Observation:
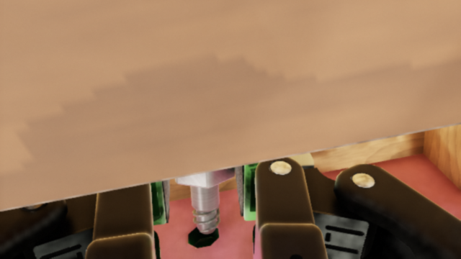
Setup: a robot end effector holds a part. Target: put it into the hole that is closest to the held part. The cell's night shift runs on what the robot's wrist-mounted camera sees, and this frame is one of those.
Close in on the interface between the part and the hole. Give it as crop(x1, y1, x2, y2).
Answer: crop(150, 149, 260, 259)
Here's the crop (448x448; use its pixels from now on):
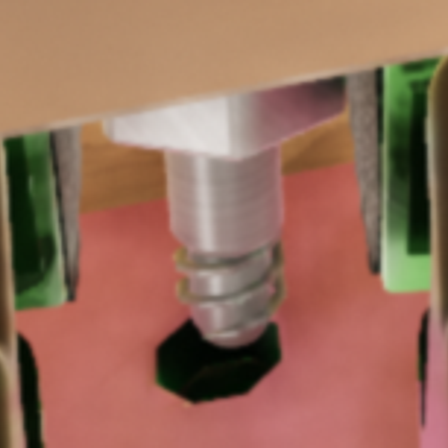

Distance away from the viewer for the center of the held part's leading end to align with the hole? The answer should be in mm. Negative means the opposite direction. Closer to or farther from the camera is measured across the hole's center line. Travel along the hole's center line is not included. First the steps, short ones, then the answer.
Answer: Leading end at [233, 331], hole at [216, 347]
Gap along the axis ≈ 1.9 mm
Pushed straight in, it lands at [237, 347]
Its miss has a component of 5.4 px toward the viewer
Scale that way ≈ 7.6 px/mm
Offset = 5.4 / 7.6 = 0.7 mm
Final answer: 0.7

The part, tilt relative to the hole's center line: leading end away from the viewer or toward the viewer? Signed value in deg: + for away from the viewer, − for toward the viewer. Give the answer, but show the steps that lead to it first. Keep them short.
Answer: Leading end at [233, 331]
20 mm back along its center line: [221, 133]
If it were straight, that would be at [189, 152]
The difference has a component of 13.4 px away from the viewer
At about 6.83 px/mm, that's 13.4 / 6.83 = 2.0 mm
Its back end leans asin(2.0 / 20) = 6° that way, so its leading end points toward the viewer
Final answer: -6

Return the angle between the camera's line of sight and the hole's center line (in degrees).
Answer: 48°

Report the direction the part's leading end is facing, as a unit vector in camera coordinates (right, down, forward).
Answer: [0.03, 0.93, 0.36]
